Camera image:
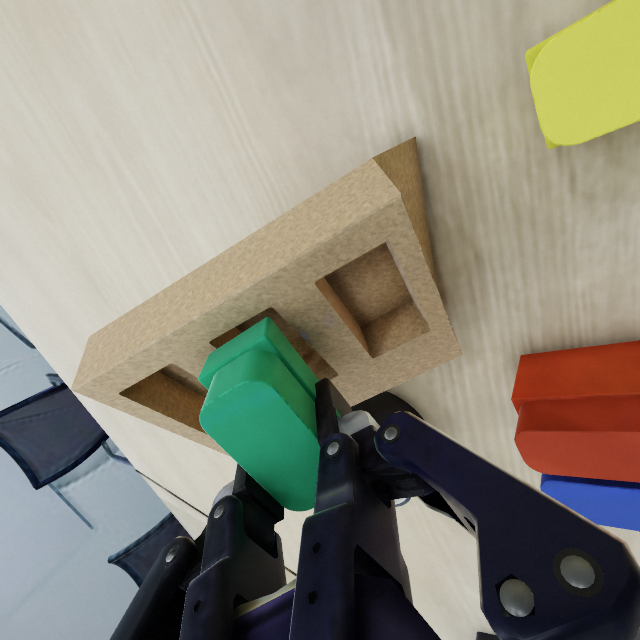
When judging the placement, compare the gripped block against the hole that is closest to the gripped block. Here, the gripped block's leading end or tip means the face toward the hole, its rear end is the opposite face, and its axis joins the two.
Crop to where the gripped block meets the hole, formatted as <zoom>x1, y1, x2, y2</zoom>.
<zoom>90, 220, 390, 520</zoom>
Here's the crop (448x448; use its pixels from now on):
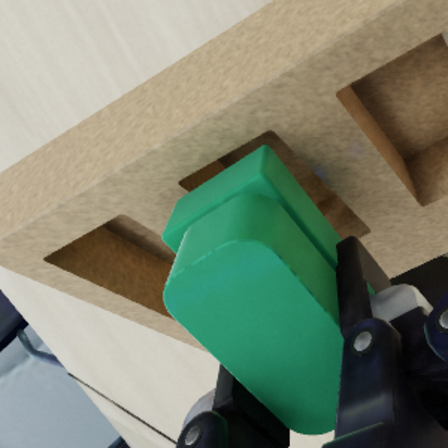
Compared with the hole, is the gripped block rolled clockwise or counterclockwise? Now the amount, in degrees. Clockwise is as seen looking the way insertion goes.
1° counterclockwise
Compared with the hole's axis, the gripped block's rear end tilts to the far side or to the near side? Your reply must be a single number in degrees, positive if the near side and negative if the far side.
22
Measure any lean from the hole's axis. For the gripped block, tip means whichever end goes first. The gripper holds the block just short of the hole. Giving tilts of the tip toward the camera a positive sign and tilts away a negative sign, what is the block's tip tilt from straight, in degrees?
-22°
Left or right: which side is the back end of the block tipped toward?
Left
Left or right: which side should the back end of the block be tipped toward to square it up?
Right
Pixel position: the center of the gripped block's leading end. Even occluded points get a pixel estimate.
[286, 250]
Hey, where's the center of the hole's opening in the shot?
[285, 210]
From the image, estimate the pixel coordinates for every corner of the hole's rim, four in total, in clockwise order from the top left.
[175, 182], [271, 128], [373, 231], [295, 269]
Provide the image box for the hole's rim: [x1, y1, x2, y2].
[175, 128, 373, 269]
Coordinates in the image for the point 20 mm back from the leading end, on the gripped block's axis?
[284, 295]
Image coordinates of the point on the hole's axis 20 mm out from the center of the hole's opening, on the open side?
[294, 263]
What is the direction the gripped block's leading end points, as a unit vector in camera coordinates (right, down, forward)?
[-0.08, -0.40, 0.91]
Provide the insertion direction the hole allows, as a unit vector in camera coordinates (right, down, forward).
[-0.20, -0.70, 0.68]
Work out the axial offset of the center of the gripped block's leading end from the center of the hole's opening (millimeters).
15
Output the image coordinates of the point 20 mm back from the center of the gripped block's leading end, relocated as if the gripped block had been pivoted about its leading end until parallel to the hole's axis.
[295, 312]
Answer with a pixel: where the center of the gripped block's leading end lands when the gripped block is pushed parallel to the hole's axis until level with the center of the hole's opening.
[280, 211]
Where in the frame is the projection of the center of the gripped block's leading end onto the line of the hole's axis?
[291, 249]
